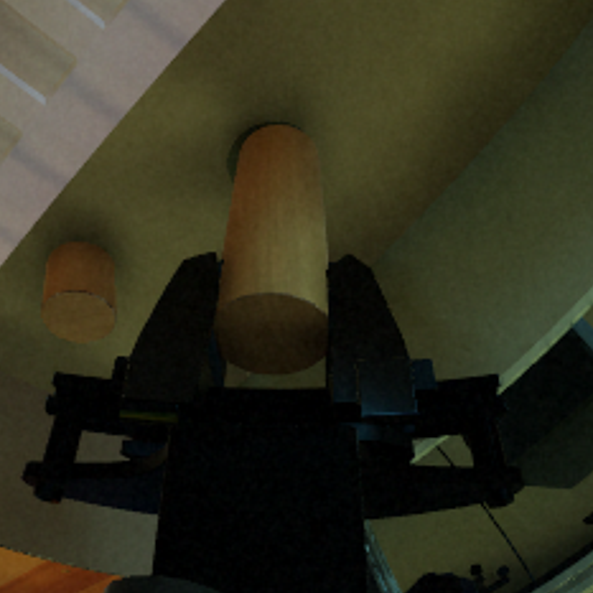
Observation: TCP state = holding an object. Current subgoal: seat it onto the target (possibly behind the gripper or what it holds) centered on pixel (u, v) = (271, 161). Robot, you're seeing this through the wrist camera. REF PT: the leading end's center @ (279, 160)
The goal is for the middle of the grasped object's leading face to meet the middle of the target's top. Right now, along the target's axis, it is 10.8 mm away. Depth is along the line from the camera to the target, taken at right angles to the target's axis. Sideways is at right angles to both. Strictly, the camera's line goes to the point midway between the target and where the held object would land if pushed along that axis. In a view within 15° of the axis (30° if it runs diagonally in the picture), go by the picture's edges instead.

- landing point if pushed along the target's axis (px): (272, 146)
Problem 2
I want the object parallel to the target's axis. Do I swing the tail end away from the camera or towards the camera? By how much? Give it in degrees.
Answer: away, 7.1 degrees
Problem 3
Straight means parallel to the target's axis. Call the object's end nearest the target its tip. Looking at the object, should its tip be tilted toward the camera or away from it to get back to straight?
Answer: toward
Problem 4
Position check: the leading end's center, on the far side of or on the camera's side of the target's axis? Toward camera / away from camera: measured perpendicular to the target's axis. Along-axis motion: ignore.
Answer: camera's side
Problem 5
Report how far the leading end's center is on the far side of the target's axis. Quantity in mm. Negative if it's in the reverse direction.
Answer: -6
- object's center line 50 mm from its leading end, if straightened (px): (320, 242)
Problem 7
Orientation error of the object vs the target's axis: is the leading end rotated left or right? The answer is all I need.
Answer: right
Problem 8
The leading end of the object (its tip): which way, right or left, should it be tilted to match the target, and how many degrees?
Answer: Left, 13.4°
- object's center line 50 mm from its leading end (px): (275, 242)
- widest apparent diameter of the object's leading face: 80 px
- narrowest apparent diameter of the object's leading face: 70 px
